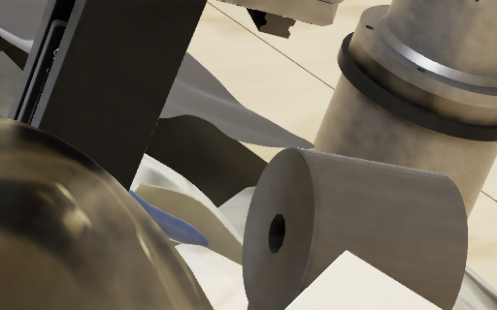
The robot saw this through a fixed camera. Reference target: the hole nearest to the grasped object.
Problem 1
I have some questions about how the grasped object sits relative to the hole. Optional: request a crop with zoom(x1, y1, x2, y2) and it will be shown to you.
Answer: zoom(150, 120, 340, 310)
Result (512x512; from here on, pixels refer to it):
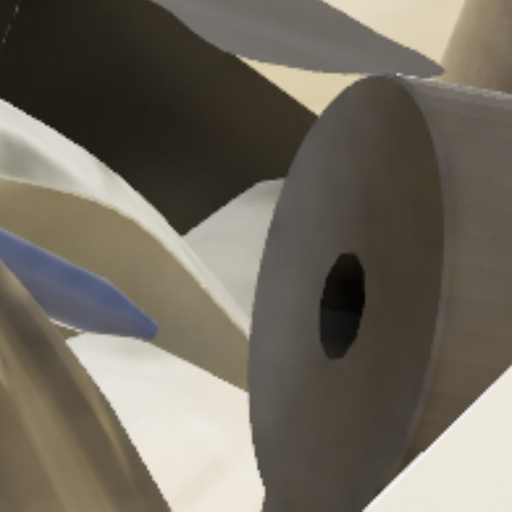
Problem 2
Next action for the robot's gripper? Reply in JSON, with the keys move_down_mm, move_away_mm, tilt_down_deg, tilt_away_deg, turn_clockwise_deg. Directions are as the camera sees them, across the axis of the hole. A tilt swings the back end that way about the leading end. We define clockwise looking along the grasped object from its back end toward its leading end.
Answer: {"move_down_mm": -5.6, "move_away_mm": 3.5, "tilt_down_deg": 13, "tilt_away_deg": 7, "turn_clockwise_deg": 0}
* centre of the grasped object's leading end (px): [152, 331]
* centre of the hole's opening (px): [341, 305]
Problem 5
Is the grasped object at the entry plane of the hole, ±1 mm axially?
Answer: no
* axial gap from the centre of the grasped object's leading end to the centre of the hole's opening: 22 mm
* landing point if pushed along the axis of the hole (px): [346, 361]
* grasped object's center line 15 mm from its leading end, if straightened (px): [14, 310]
